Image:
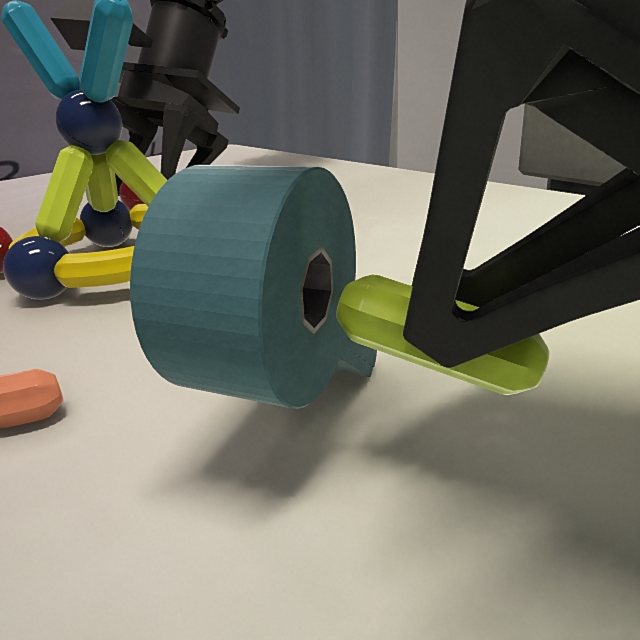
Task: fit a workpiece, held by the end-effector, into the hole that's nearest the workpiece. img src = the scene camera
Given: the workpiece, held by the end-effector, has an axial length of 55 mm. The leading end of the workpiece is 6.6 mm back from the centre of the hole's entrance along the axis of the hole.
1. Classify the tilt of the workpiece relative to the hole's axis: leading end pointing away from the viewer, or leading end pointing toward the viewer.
toward

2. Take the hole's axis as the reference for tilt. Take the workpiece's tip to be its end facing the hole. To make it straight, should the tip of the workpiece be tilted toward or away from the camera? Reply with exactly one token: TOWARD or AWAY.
AWAY

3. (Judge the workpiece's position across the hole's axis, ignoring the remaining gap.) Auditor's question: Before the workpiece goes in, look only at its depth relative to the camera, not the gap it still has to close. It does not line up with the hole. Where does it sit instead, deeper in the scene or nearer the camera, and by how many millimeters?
Deeper in the scene, 2.8 mm

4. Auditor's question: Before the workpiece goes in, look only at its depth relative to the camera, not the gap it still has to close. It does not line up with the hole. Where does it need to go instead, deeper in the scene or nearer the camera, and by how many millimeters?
Nearer the camera, 2.8 mm

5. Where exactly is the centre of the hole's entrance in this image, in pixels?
[317, 290]

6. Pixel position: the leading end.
[342, 300]

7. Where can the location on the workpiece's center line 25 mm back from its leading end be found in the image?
[430, 330]

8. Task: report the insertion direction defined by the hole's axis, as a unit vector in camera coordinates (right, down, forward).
[-0.92, -0.12, 0.37]

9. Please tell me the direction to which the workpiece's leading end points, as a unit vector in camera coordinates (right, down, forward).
[-0.92, -0.32, 0.22]

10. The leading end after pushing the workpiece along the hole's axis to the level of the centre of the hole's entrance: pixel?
[320, 298]

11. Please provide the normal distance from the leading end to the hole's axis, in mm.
3.5

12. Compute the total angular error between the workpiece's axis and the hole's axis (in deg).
14.4
